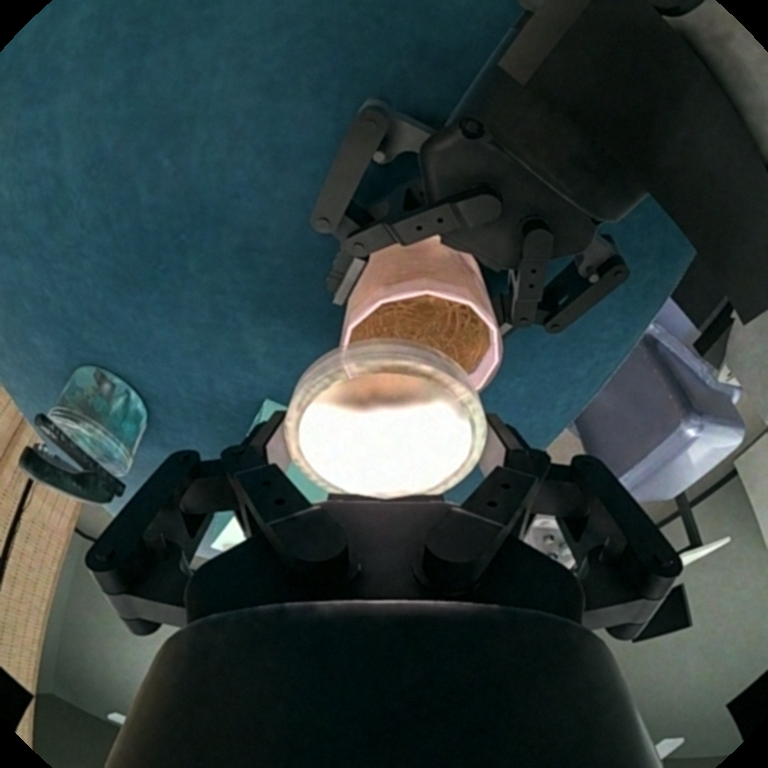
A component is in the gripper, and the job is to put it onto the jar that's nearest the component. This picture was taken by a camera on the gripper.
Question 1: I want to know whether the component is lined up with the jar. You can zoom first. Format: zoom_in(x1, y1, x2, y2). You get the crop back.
zoom_in(190, 150, 620, 580)
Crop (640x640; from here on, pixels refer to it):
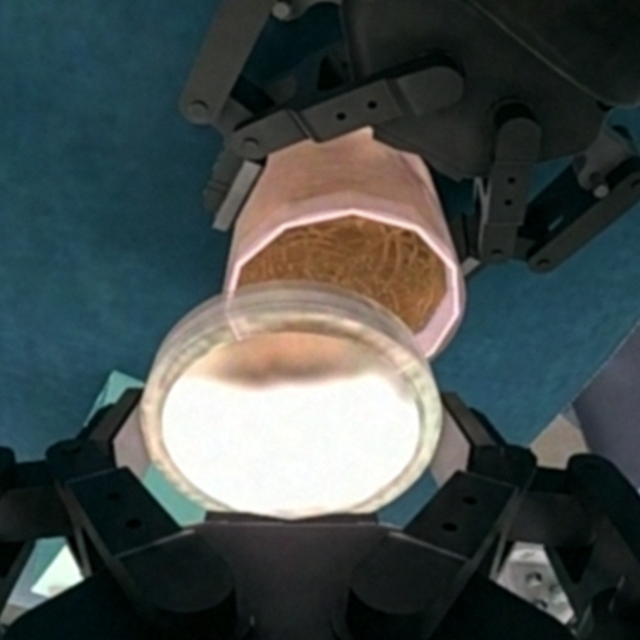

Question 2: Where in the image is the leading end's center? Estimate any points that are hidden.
(291, 406)

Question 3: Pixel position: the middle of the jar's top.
(340, 312)

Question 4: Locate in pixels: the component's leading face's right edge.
(431, 398)

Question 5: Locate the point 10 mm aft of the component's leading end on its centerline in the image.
(290, 429)

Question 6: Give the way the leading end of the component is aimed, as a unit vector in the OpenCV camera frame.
[0.01, -0.58, 0.81]

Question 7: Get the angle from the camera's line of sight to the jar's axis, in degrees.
43

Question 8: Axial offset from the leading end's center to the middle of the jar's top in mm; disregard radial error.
29.2 mm

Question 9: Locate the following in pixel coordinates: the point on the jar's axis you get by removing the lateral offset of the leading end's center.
(347, 383)

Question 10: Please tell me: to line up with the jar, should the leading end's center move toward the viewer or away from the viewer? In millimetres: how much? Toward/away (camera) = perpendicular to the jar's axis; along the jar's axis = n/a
9.2 mm toward

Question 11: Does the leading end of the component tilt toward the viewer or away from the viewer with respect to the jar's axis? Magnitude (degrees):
11° away

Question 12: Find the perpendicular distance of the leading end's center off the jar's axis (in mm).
18.8
